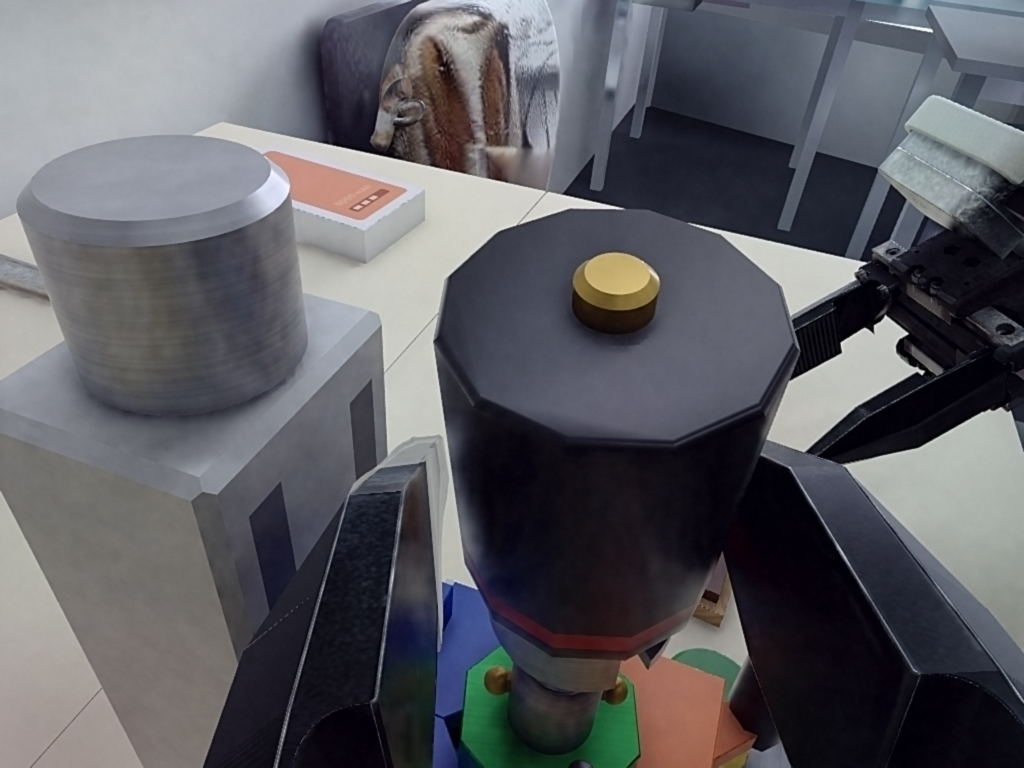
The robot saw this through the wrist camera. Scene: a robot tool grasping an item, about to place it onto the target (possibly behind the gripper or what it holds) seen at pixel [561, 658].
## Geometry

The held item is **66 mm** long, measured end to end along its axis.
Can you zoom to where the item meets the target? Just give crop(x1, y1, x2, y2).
crop(280, 268, 780, 768)
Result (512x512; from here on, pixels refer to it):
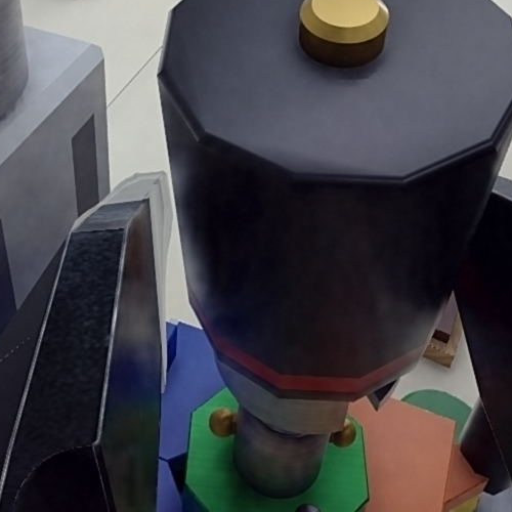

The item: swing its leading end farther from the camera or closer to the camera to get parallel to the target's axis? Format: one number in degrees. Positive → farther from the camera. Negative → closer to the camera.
-11.2

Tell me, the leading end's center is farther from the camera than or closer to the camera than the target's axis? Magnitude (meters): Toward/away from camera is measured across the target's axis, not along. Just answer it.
0.0074 m farther
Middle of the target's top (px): (288, 399)
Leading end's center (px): (308, 336)
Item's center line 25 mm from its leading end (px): (317, 250)
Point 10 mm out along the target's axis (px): (295, 361)
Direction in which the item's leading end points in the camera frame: [0.02, 0.67, 0.74]
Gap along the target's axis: 0.0066 m
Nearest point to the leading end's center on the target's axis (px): (293, 374)
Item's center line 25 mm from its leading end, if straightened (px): (332, 224)
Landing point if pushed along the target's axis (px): (302, 361)
